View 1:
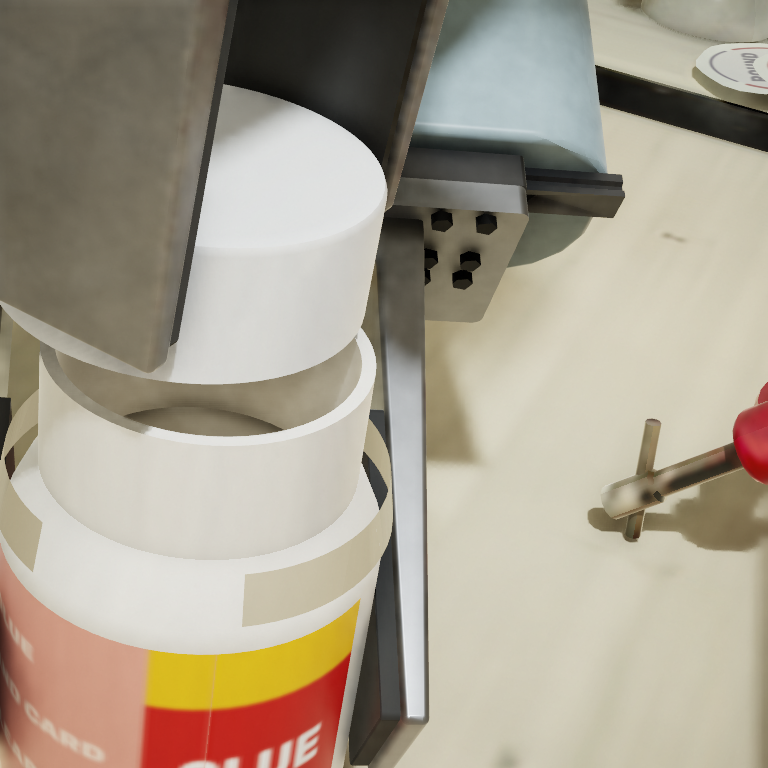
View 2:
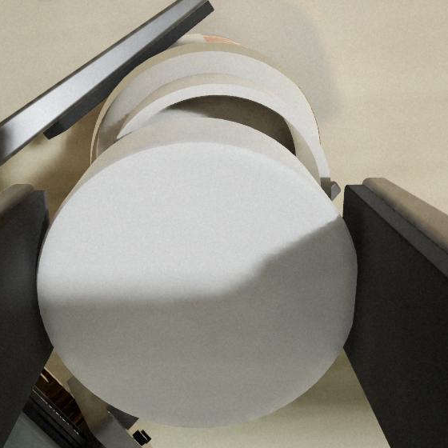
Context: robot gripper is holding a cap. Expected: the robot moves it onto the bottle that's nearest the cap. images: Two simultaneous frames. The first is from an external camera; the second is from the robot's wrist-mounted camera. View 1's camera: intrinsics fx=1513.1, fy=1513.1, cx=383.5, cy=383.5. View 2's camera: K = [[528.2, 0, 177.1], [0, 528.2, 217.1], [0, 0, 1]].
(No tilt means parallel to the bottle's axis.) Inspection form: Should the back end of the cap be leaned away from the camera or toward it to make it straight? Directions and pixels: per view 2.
The back end should be leaned 2° away from the camera.

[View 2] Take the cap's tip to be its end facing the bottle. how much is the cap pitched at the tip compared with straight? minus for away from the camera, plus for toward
-2°

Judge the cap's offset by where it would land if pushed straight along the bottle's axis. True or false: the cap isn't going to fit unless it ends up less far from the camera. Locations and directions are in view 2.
True

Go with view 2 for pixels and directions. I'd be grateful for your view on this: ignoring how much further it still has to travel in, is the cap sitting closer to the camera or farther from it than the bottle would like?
farther

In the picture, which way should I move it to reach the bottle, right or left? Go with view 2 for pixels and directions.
right
